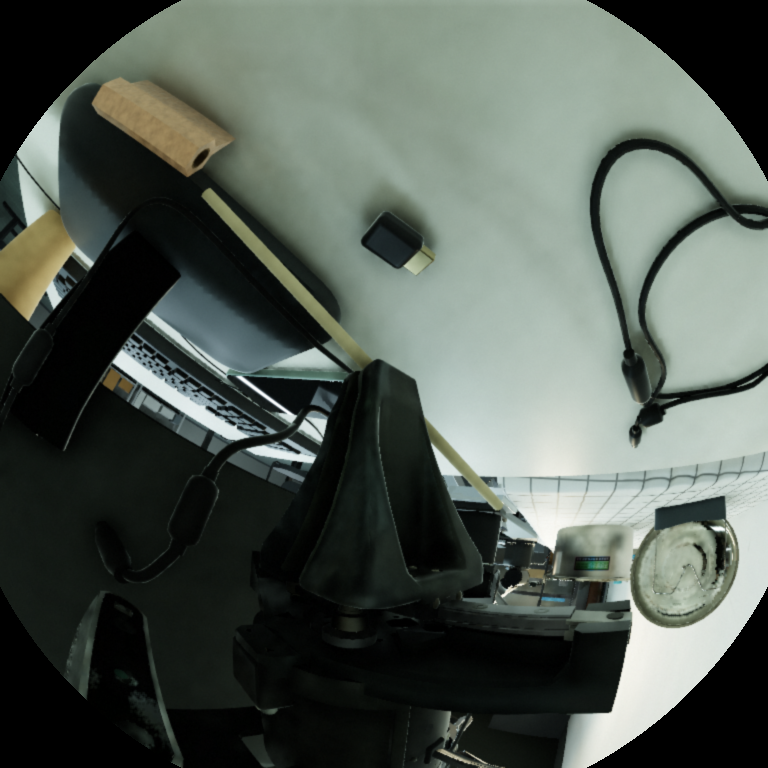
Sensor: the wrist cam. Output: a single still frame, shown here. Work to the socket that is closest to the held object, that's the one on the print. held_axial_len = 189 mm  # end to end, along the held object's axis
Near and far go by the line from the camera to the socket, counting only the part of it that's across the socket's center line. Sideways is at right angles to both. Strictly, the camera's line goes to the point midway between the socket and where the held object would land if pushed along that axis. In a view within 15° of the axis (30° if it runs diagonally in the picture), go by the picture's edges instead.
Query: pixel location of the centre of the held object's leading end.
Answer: [206, 192]
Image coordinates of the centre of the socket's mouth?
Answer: [200, 158]
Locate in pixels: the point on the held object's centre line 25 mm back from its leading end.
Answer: [248, 237]
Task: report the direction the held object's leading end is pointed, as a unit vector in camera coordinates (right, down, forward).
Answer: [-0.64, -0.69, -0.34]
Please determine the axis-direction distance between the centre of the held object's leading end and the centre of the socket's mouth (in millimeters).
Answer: 11.4
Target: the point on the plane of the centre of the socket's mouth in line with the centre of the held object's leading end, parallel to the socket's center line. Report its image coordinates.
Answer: [185, 176]
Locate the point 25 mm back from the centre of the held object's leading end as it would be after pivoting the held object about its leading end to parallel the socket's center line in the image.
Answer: [257, 232]
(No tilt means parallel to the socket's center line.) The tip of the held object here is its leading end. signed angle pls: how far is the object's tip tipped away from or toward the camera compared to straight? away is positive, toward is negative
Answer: +13°
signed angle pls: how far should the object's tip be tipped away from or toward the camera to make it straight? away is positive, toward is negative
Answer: -13°
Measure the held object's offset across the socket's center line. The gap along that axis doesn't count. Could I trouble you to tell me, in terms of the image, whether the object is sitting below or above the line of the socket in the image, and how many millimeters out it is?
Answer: Below, 8.4 mm
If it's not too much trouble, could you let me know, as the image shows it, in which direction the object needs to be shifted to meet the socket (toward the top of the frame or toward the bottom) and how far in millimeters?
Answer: Toward the top of the frame, 8.4 mm
